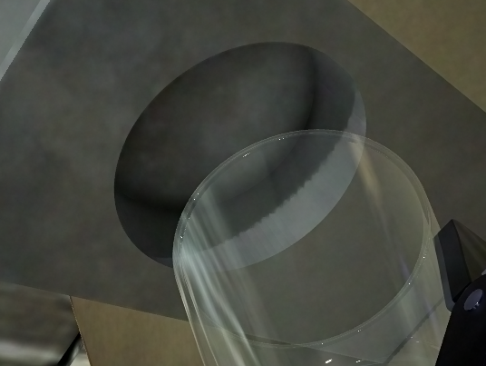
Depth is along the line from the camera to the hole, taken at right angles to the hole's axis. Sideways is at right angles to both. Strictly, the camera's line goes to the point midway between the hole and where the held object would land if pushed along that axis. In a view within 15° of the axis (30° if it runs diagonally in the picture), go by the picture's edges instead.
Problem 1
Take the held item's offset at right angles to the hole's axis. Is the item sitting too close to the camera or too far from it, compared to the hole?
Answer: Too far
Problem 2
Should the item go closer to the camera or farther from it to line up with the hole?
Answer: Closer
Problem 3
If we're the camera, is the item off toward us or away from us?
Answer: away from us
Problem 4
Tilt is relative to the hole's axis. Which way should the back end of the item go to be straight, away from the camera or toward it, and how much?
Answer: Away from the camera, 15.9 degrees.
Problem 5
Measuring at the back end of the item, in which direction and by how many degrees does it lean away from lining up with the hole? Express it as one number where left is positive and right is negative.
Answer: +9.5°
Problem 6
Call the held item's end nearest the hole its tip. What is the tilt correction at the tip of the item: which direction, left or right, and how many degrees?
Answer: Left, 9.5°
